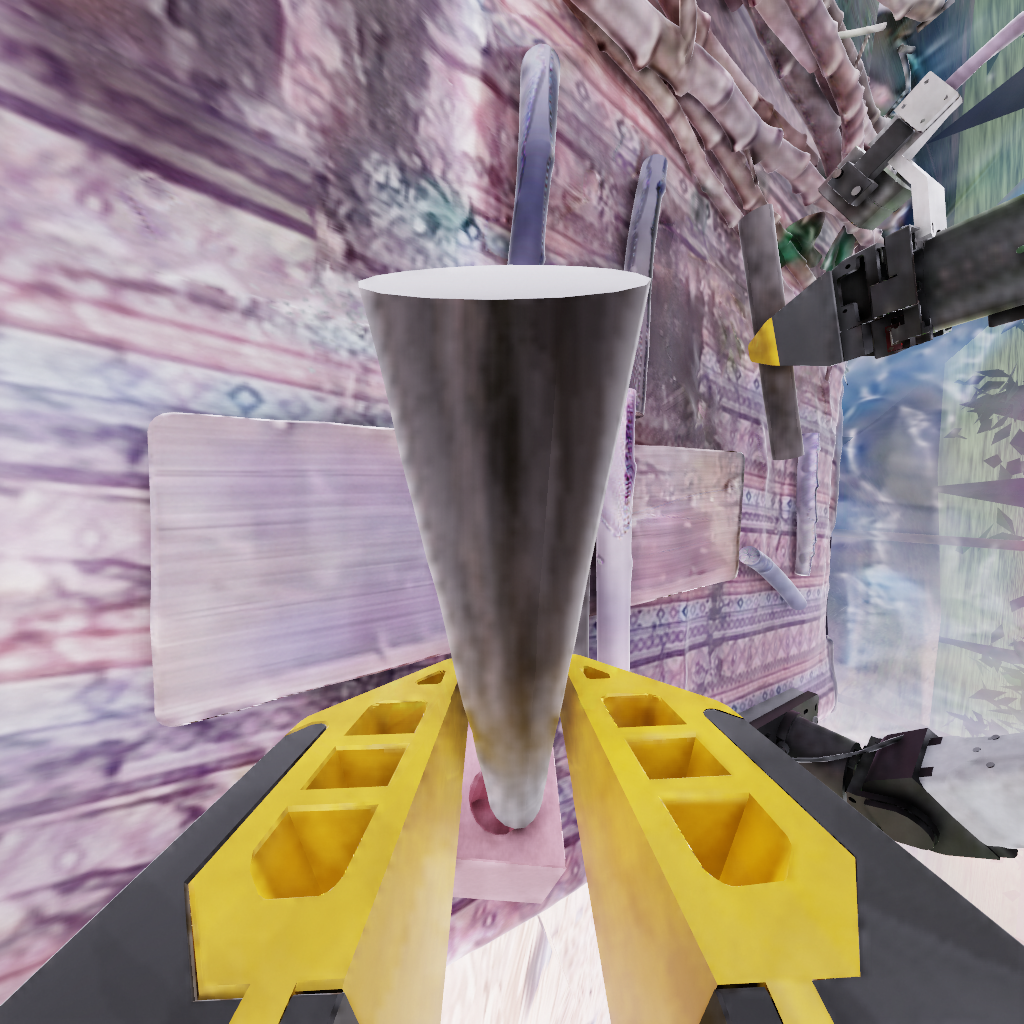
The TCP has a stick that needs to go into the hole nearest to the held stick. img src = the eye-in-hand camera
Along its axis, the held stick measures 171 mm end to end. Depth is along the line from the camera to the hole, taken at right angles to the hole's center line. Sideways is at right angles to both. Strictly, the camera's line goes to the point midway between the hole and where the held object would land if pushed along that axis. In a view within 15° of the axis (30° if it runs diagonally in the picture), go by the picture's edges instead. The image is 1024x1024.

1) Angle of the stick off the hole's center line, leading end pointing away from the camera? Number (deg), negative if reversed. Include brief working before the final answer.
Leading end at x=515, y=791
50 mm back along its center line: x=514, y=753
If it were straight, that would be at x=549, y=716
The difference has a component of 45.3 px toward the camera
At about 2.93 px/mm, that's 45.3 / 2.93 = 15.5 mm
Its back end leans asin(15.5 / 50) = 18° that way, so its leading end points away from the camera
Final answer: 18
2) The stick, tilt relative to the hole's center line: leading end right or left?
Right
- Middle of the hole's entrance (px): x=497, y=797
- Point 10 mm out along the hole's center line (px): x=502, y=784
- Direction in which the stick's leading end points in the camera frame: [0.01, 0.77, 0.64]
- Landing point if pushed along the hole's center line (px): x=512, y=799
